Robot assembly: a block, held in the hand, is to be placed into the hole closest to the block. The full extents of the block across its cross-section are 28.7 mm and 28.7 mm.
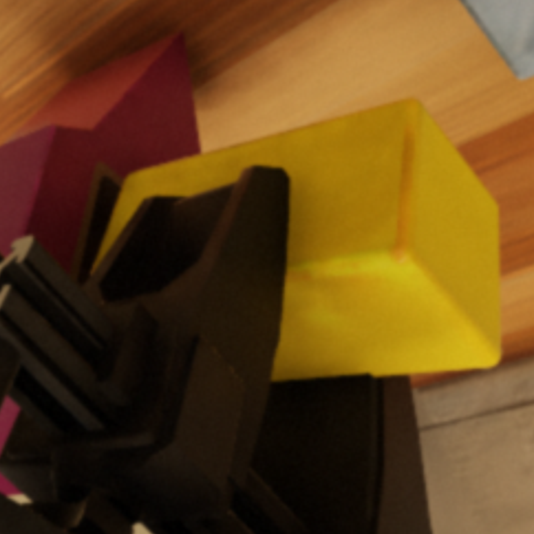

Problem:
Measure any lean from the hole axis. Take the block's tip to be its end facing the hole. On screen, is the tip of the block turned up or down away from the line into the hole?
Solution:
up
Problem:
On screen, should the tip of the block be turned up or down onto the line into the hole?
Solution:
down
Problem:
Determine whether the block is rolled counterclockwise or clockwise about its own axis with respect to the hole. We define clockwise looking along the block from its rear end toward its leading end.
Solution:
Clockwise
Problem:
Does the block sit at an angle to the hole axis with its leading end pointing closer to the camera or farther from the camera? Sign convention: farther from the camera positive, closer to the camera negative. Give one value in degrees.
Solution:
3.0
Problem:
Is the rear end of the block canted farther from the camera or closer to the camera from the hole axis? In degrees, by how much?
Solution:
Closer, 3.0 deg
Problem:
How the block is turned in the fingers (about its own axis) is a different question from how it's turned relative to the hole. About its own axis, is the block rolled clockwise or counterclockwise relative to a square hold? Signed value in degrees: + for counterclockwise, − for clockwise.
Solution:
5.8
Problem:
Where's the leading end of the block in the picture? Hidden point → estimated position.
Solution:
(149, 280)
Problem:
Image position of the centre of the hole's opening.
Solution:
(139, 284)
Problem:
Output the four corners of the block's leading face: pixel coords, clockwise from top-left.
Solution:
(123, 170), (210, 256), (175, 396), (73, 309)
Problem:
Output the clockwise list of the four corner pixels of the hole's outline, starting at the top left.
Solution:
(102, 171), (197, 251), (178, 402), (66, 325)
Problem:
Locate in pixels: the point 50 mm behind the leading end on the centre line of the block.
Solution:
(395, 236)
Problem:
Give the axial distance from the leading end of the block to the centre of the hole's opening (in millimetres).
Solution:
2.3 mm
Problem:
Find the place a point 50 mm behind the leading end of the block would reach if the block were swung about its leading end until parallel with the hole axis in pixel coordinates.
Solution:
(395, 212)
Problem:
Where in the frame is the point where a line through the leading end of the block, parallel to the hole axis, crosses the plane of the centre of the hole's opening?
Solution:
(139, 283)
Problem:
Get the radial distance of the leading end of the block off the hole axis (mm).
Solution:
0.2 mm
